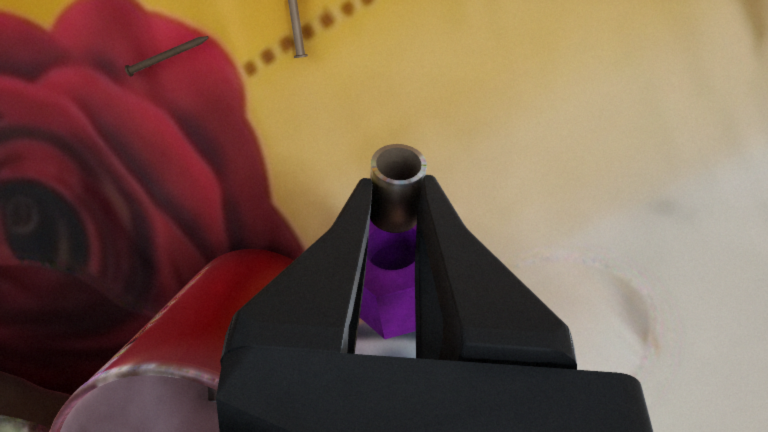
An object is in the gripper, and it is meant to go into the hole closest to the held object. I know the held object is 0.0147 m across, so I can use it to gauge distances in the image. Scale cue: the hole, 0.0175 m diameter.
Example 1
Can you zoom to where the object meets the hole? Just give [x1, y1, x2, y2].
[340, 130, 530, 320]
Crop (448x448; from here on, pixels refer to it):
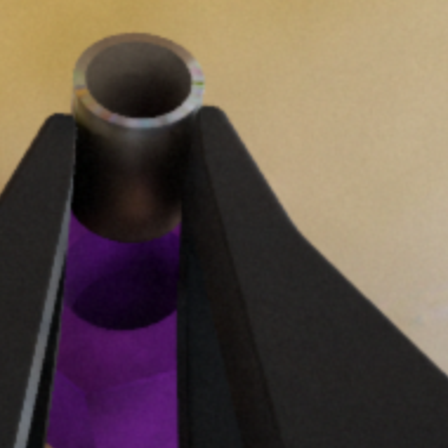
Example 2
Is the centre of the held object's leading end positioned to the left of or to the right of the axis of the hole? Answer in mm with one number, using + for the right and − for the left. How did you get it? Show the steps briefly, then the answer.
Leading end at (128, 195), hole at (126, 273)
Gap along the axis ≈ 16.5 mm
Pushed straight in, it lands at (139, 275)
Its miss has a component of 13.2 px to the right
Scale that way ≈ 7.79 px/mm
Offset = 13.2 / 7.79 = 1.7 mm
Answer: 1.7
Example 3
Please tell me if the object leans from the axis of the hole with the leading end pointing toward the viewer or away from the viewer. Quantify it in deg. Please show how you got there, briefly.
Leading end at (128, 195)
10 mm back along its center line: (133, 139)
If it were straight, that would be at (120, 141)
The difference has a component of 0.3 px away from the viewer
At about 6.5 px/mm, that's 0.3 / 6.5 = 0.0 mm
Its rear end leans asin(0.0 / 10) = 0° that way
Answer: 0°
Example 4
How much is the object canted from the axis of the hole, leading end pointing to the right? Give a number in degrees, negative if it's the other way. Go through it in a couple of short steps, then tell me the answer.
Leading end at (128, 195)
10 mm back along its center line: (133, 139)
If it were straight, that would be at (120, 141)
The difference has a component of 13.1 px to the right
At about 8.64 px/mm, that's 13.1 / 8.64 = 1.5 mm
Its rear end leans asin(1.5 / 10) = 9° that way, so its leading end points to the left
Answer: -9
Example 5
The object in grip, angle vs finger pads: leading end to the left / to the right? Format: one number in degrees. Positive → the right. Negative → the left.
1
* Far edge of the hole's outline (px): (118, 220)
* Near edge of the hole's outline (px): (134, 329)
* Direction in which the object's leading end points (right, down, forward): [-0.05, 0.64, 0.77]
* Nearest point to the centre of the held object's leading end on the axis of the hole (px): (113, 193)
